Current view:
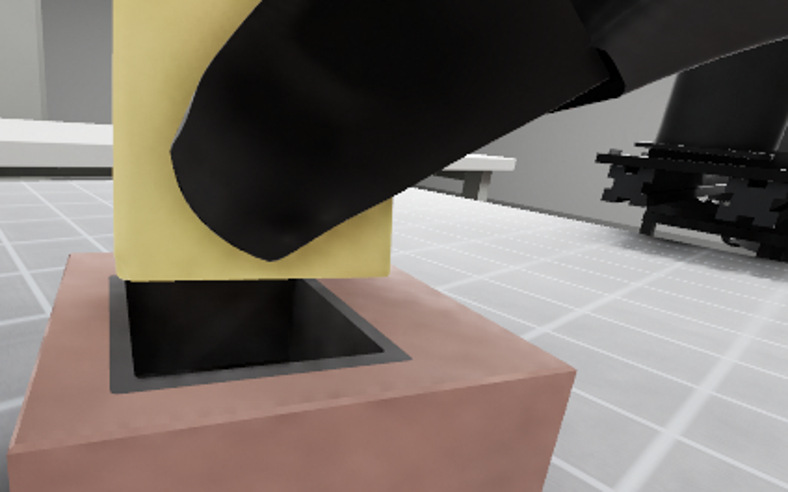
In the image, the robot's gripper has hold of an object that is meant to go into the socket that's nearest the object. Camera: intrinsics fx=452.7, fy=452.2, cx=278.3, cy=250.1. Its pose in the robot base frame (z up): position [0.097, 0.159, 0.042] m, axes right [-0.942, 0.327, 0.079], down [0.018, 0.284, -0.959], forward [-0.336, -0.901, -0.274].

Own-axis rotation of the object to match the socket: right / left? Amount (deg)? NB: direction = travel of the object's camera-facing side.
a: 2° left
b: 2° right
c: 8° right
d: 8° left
c
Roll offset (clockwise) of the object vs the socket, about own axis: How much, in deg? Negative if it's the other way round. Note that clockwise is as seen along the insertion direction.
+8
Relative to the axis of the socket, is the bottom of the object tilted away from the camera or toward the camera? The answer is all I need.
toward
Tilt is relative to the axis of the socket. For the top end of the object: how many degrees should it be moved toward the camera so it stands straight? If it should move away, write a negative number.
+11°
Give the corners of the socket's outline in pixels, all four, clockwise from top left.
(125, 279), (298, 273), (386, 352), (131, 380)
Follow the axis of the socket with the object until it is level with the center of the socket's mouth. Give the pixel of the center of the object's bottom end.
(239, 315)
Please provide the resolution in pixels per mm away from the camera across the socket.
2.4
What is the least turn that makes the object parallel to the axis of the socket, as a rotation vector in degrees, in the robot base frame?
[-12, 0, 0]
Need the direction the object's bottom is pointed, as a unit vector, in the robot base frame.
[0.00, 0.20, -0.98]
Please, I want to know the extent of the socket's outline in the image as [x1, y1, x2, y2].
[125, 273, 386, 380]
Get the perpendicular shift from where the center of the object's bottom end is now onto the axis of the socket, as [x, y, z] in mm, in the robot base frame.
[-0.3, -1.6, 0.0]
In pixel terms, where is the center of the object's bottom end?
(242, 264)
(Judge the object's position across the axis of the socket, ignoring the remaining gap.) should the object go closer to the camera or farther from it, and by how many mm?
farther from the camera, 1.6 mm
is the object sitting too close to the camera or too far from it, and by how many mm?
too close to the camera, 1.6 mm
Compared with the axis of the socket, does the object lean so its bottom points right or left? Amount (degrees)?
right, 3°
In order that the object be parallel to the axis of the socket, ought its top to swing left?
no
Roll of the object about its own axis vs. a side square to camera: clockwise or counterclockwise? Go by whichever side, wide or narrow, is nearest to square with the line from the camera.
counterclockwise
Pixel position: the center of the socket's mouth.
(238, 311)
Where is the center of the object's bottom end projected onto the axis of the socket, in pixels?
(241, 260)
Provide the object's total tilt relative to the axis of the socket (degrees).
12°
